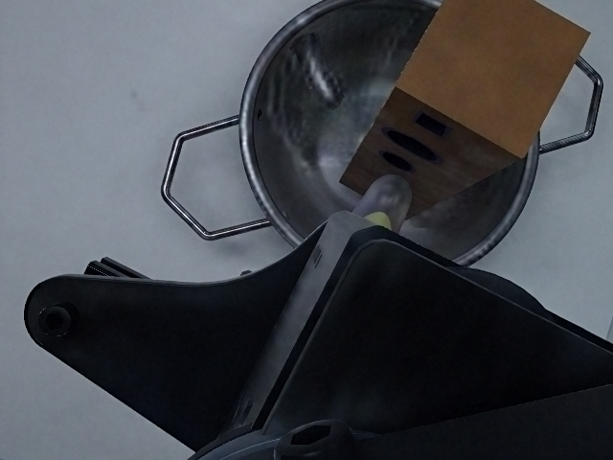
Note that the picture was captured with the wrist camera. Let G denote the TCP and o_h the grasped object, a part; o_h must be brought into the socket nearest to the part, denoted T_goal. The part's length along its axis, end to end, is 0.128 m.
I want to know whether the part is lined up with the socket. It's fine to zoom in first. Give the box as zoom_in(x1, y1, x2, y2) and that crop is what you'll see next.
zoom_in(360, 100, 490, 230)
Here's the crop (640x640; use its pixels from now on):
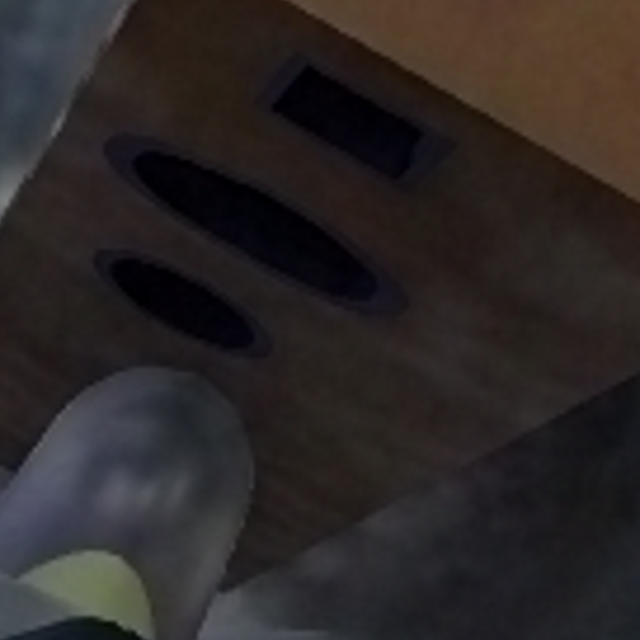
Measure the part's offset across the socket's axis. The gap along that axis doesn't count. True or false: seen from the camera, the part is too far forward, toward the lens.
False
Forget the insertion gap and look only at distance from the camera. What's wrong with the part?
Too far from the camera.
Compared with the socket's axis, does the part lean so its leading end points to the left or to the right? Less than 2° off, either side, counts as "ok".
ok
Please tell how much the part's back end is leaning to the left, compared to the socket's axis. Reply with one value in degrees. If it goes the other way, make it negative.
1
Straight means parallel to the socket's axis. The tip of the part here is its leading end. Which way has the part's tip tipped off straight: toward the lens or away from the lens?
Toward the lens, by 22°.
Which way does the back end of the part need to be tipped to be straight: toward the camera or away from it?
The back end needs to be tipped toward the camera.
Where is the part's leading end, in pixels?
(202, 376)
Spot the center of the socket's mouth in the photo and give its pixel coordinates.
(256, 225)
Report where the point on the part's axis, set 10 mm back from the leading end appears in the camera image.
(103, 547)
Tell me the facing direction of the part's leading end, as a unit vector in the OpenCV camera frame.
[0.46, -0.85, -0.25]
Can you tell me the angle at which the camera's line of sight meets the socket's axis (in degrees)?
71
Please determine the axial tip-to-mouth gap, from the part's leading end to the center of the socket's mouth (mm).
6
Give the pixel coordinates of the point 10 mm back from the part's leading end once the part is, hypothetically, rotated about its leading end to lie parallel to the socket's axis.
(106, 547)
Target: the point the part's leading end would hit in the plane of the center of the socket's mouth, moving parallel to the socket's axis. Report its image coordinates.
(264, 267)
